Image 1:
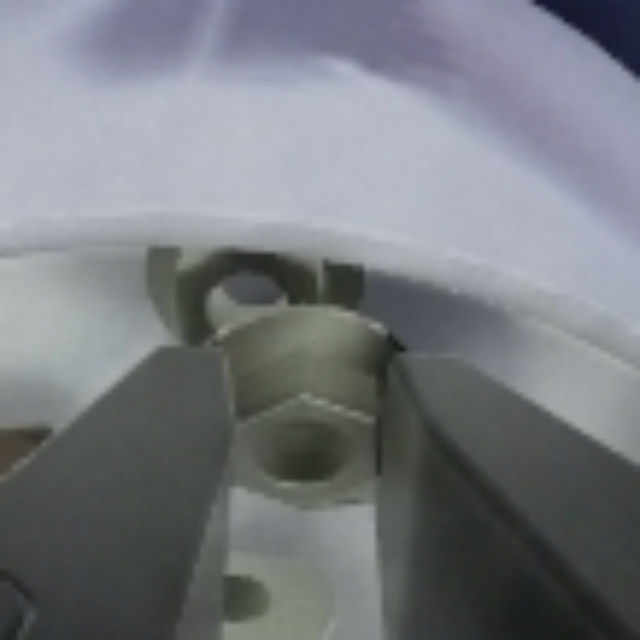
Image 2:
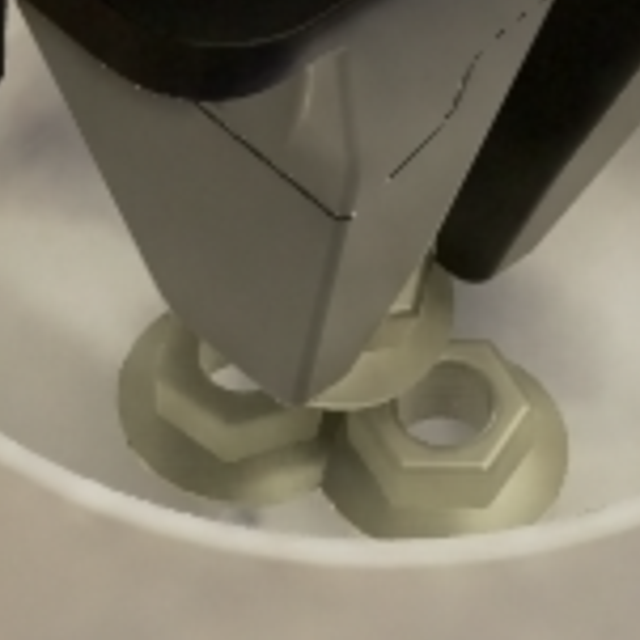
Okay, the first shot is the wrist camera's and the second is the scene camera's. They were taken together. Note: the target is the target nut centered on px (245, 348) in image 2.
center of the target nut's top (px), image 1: [249, 312]
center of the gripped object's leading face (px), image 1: [299, 389]
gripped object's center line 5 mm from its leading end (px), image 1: [303, 449]
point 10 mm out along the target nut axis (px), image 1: [234, 398]
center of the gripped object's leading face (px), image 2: [326, 297]
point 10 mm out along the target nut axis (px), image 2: [248, 246]
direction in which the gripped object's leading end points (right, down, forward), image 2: [-0.31, 0.49, 0.82]
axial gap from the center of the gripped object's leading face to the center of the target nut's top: 4.3 mm
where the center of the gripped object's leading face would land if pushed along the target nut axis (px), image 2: [325, 340]
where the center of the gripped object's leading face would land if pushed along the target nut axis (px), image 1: [303, 353]

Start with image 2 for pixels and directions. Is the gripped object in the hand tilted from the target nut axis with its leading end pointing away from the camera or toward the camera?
away

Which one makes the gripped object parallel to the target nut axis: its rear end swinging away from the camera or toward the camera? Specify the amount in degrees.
4.5° away

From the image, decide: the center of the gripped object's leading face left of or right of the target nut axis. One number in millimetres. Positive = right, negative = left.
4.3

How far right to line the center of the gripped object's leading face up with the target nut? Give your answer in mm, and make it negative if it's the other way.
-4.3

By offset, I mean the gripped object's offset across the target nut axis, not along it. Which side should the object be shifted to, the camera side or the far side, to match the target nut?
The camera side, 0.6 mm.

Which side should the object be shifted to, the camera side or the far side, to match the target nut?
The camera side, 0.6 mm.

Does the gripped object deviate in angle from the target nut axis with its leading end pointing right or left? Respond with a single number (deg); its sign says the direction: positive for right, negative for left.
-13.5

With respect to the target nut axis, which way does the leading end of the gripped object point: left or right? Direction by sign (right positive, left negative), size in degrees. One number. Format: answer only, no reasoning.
-13.5
